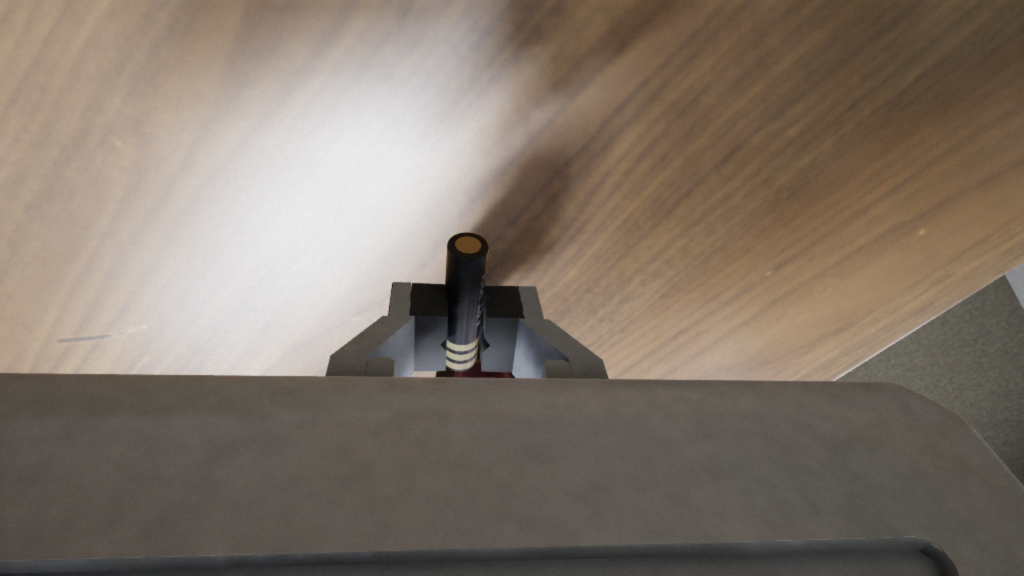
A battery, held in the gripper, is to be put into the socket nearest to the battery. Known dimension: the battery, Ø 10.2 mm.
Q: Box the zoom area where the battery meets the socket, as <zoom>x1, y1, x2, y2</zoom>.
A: <zoom>340, 300, 540, 500</zoom>
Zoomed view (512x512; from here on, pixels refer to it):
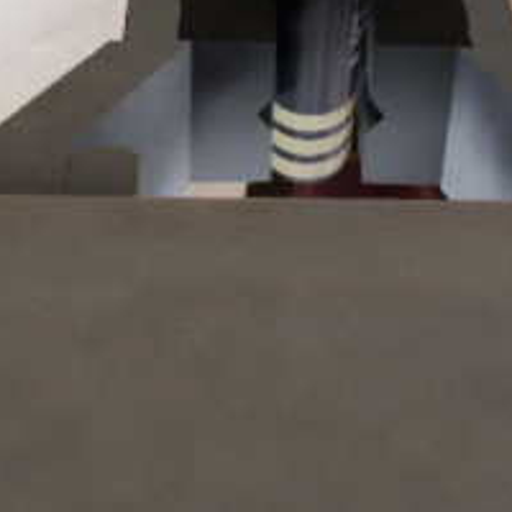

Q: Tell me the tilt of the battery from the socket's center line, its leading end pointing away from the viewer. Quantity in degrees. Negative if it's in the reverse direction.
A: 10

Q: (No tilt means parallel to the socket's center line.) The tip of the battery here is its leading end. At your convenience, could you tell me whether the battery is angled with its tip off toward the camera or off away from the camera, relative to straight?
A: Away

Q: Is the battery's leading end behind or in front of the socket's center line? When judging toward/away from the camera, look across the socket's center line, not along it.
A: In front

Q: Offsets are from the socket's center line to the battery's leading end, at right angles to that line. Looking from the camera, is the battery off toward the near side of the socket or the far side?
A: Near side

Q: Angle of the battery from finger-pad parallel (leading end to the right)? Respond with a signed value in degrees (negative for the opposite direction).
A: 0

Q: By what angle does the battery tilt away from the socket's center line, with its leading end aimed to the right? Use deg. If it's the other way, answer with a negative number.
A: 2
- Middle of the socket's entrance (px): [366, 202]
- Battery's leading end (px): [304, 154]
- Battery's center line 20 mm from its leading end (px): [313, 34]
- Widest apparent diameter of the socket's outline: 122 px
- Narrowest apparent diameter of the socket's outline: 83 px
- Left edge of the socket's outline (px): [305, 193]
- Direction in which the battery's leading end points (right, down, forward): [-0.11, 0.71, 0.69]
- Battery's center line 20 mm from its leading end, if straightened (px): [324, 14]
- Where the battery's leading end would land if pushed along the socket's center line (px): [294, 218]
